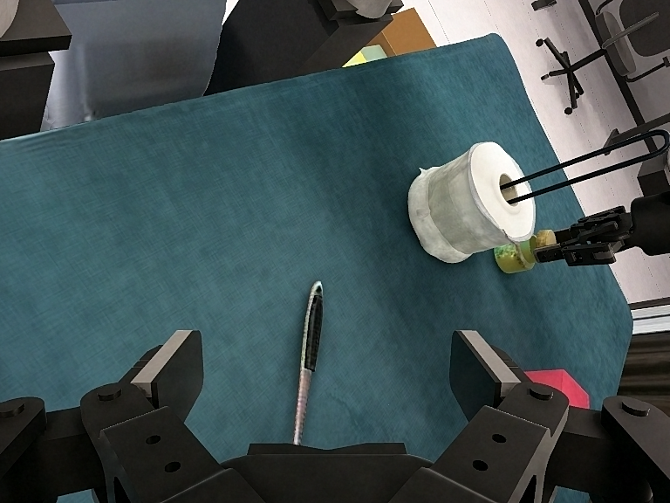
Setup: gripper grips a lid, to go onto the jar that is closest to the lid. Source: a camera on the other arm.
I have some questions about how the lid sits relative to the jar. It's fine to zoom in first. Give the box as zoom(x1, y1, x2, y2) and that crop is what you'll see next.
zoom(490, 180, 590, 280)
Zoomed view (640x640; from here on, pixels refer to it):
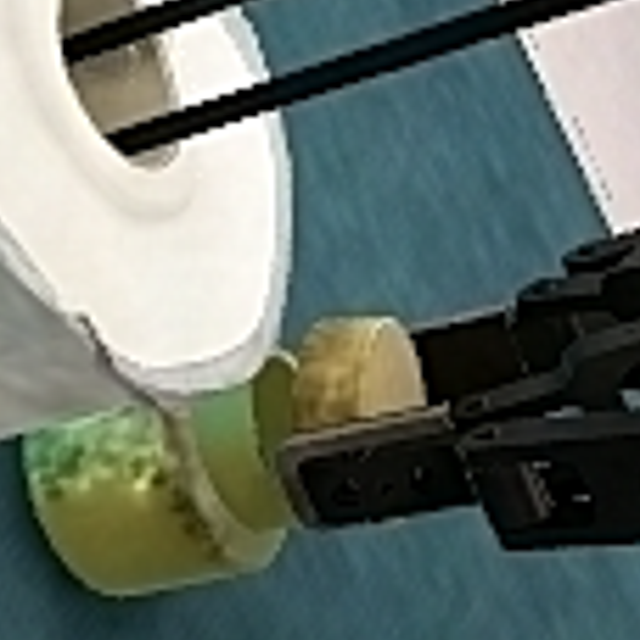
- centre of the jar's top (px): (293, 431)
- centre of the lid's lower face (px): (325, 423)
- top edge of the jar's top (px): (264, 345)
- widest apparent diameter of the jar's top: 181 px
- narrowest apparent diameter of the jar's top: 79 px
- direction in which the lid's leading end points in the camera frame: [-0.73, 0.03, 0.68]
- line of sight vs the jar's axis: 67°
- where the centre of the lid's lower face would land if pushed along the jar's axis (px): (292, 432)
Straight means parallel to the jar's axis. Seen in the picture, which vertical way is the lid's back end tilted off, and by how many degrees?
Down, 14°
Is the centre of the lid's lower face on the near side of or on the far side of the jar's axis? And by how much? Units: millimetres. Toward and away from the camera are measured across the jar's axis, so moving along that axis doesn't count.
Unclear from this view: probably between 12.0 mm to the near side and 1.0 mm to the far side. A closer look or another angle would help.
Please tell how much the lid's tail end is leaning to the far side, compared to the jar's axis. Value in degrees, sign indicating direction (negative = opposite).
5
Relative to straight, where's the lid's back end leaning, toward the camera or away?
It's leaning away from the camera.
